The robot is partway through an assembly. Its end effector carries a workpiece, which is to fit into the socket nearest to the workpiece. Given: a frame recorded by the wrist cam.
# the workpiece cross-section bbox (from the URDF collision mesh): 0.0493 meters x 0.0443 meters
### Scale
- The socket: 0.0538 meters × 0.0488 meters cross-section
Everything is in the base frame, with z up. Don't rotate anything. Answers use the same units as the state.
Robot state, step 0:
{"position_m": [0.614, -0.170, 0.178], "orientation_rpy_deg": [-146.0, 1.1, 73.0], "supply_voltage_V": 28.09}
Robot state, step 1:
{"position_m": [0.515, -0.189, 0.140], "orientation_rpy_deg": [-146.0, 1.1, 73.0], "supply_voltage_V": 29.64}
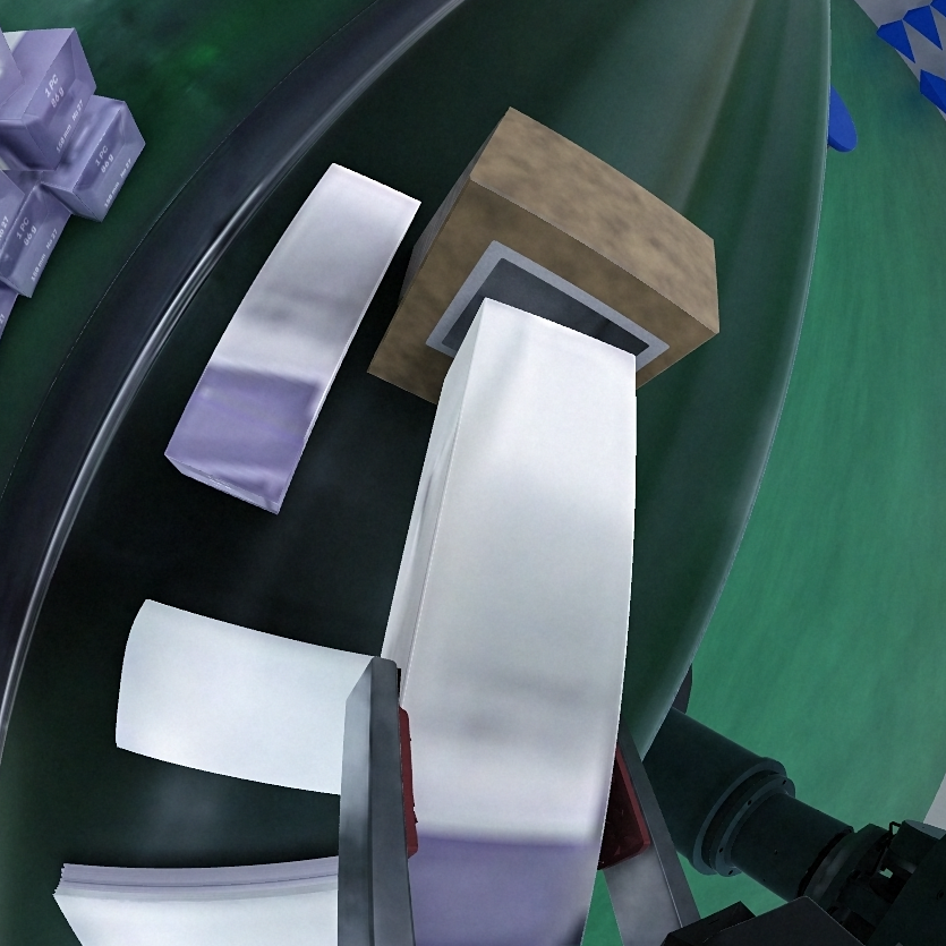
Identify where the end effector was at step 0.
[0.614, -0.170, 0.178]
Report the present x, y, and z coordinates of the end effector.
[0.515, -0.189, 0.140]
